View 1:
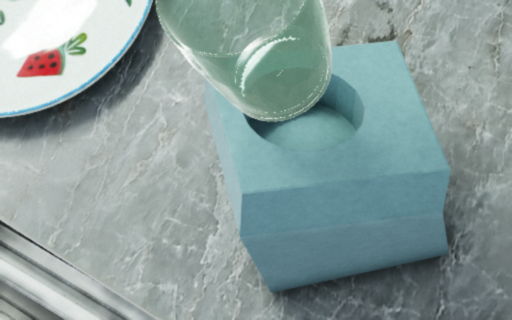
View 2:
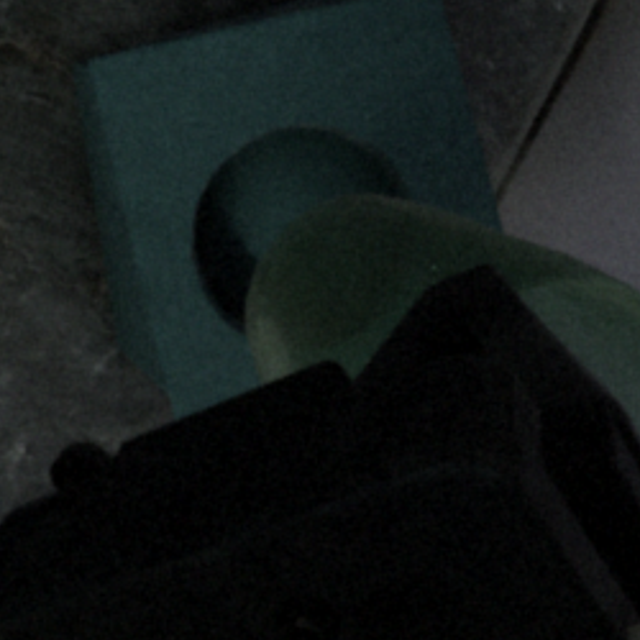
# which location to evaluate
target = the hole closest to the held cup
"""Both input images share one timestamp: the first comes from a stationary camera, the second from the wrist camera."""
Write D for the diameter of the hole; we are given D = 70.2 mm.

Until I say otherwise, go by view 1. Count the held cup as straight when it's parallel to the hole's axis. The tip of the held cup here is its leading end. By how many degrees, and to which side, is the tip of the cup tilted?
17° to the right
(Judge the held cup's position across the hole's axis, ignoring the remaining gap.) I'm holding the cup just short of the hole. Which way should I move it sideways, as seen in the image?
Right.
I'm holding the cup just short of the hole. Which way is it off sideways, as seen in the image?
Left.
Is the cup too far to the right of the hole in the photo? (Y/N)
N
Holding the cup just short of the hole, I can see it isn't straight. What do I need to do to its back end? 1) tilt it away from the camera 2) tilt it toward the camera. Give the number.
1
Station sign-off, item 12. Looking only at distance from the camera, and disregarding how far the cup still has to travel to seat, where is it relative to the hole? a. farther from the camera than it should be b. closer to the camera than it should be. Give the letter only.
b
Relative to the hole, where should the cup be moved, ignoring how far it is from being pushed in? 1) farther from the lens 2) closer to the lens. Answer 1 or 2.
1
